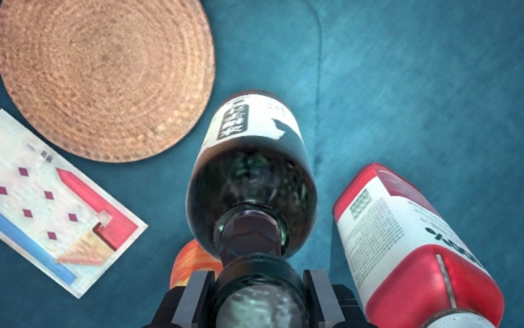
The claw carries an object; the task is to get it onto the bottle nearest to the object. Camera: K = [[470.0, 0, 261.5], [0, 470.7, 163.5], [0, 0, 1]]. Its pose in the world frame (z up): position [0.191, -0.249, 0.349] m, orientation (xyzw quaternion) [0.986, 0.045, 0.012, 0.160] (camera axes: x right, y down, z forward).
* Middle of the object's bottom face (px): (258, 296)
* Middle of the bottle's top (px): (250, 258)
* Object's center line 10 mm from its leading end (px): (259, 311)
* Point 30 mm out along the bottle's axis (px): (249, 305)
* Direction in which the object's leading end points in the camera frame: [-0.01, -0.16, 0.99]

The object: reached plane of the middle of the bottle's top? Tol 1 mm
No
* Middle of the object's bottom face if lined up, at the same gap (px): (249, 308)
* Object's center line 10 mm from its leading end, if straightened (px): (259, 316)
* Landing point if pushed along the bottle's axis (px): (258, 248)

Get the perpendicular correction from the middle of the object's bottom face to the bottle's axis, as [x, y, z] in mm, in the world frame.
[-2.6, -4.7, 0.0]

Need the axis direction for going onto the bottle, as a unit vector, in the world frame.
[0.00, 0.00, -1.00]

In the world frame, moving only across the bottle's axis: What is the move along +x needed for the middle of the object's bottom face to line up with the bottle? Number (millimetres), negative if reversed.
-2.6

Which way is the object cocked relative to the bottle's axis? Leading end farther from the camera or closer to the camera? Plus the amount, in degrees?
9 degrees farther

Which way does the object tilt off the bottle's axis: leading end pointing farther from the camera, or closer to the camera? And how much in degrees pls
9 degrees farther

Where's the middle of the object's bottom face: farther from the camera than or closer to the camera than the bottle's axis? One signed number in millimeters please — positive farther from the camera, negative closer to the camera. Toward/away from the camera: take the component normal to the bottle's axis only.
-4.4

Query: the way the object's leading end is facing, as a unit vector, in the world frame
[0.01, -0.16, -0.99]

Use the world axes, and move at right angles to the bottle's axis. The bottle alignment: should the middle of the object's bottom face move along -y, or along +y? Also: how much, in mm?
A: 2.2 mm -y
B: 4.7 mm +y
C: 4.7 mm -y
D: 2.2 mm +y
C
